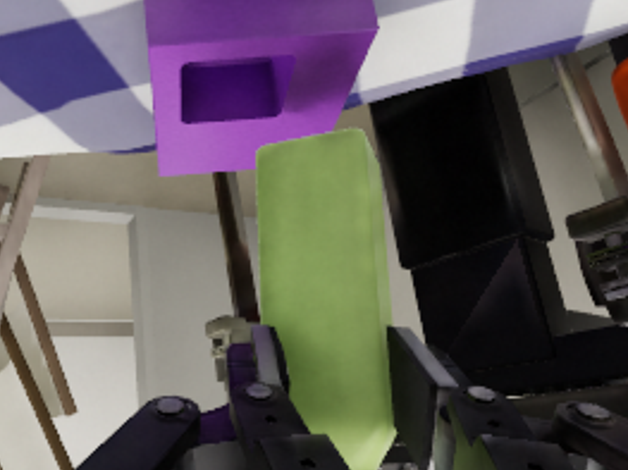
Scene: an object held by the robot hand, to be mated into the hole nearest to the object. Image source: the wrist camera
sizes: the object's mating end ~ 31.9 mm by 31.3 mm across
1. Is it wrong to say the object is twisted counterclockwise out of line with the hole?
No

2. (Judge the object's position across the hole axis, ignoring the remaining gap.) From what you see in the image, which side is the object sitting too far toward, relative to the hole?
The right

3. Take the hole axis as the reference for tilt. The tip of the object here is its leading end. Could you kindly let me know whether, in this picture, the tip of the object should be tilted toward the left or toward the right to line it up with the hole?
The tip should be tilted toward the left.

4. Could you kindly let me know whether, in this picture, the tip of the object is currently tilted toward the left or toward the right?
The tip is tilted toward the right.

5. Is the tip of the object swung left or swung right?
It's swung right.

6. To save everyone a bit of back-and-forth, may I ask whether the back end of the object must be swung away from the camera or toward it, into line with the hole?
Toward

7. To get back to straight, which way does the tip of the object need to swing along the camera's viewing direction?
Away from the camera

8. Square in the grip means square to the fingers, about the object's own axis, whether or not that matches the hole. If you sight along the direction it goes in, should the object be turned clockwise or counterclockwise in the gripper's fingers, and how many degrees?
Clockwise, 24 degrees
